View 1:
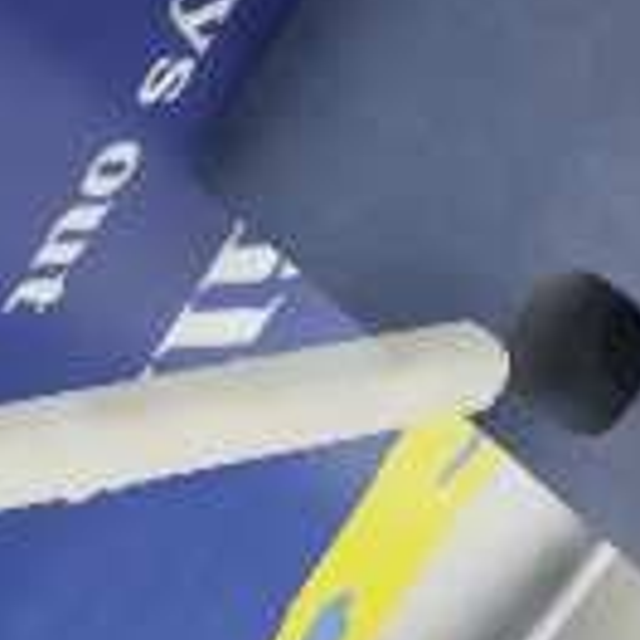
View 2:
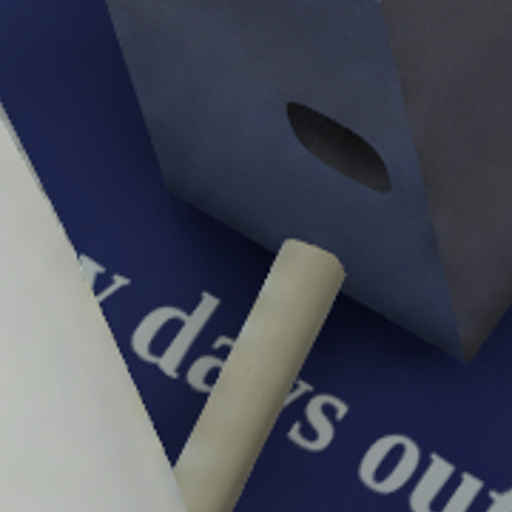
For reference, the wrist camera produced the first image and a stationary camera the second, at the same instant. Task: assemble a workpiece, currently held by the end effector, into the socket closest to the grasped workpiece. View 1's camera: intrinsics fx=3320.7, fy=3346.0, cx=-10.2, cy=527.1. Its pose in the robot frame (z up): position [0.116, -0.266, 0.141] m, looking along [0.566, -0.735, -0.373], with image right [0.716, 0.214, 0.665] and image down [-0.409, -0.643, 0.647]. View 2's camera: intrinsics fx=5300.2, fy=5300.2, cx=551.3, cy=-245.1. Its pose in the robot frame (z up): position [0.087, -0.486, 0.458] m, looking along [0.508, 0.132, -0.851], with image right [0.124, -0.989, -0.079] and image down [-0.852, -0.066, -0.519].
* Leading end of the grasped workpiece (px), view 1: [474, 365]
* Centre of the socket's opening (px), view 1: [579, 352]
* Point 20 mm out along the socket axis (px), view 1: [452, 363]
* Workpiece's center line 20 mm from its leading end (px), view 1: [290, 400]
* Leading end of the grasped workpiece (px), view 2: [316, 255]
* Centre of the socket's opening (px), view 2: [338, 147]
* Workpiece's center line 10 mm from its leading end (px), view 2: [264, 364]
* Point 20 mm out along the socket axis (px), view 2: [195, 338]
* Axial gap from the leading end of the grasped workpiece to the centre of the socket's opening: 7.9 mm
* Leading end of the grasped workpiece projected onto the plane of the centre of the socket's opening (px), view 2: [372, 180]
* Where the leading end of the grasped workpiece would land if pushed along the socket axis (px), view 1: [523, 361]
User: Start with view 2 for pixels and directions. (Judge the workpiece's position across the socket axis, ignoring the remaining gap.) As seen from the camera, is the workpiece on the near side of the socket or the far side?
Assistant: far
